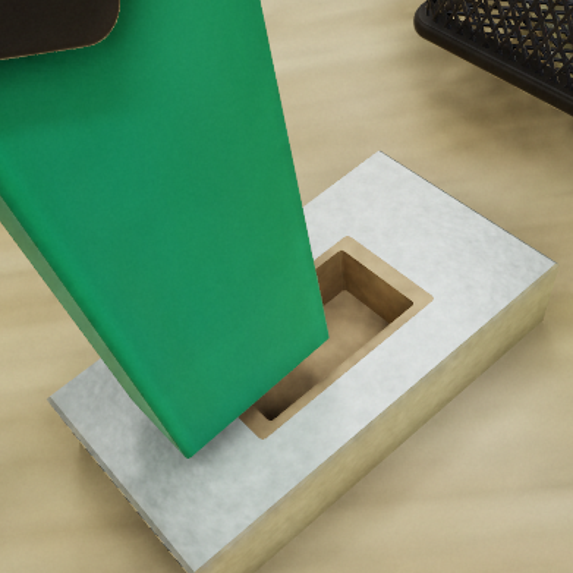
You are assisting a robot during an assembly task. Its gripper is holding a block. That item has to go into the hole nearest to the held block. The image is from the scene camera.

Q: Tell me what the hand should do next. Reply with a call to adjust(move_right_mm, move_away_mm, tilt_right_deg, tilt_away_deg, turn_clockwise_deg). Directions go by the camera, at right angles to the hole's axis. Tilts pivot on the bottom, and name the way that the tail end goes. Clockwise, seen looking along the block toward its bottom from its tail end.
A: adjust(13.4, 6.2, 3, 2, 0)
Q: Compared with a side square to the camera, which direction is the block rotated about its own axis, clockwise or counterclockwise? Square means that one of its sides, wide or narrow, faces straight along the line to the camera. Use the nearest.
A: Counterclockwise
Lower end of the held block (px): (230, 369)
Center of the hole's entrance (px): (308, 330)
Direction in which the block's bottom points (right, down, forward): [0.19, 0.46, 0.87]
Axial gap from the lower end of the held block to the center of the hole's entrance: 3.6 mm
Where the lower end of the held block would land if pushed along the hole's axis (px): (234, 381)
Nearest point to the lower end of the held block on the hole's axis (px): (306, 317)
